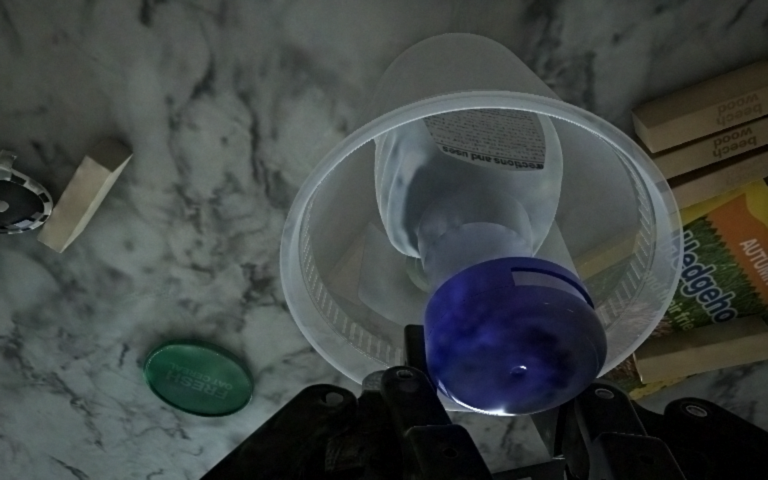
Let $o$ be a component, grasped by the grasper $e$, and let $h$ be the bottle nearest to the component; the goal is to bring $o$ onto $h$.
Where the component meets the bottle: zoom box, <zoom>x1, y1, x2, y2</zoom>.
<zoom>360, 190, 650, 480</zoom>
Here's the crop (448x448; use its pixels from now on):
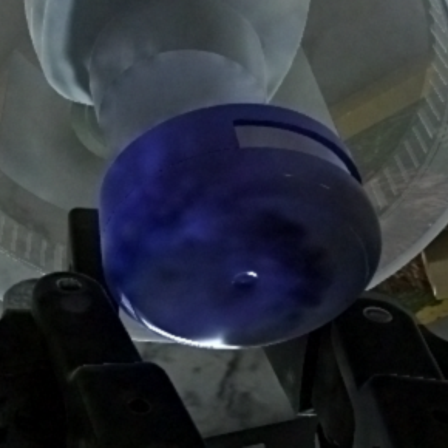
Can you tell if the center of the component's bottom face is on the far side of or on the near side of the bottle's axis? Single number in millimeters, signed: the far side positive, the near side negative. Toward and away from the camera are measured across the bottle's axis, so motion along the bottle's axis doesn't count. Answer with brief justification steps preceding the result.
Leading end at [225, 199], bottle at [181, 119]
Gap along the axis ≈ 22.2 mm
Pushed straight on, it lands at [209, 114]
Its miss has a component of 1.1 px to the near side
Scale that way ≈ 4.36 px/mm
Offset = 1.1 / 4.36 = 0.3 mm
Answer: -0.3
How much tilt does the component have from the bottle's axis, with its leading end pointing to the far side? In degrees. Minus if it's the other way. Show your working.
If it were straight, the component would be seen about 44° from end-on
It's seen about 48° from end-on
Its tail end leans 48 - 44 = 4° to the far side, so its leading end points to the near side
Answer: -4
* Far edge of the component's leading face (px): [236, 278]
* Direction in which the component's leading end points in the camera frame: [0.01, -0.61, 0.79]
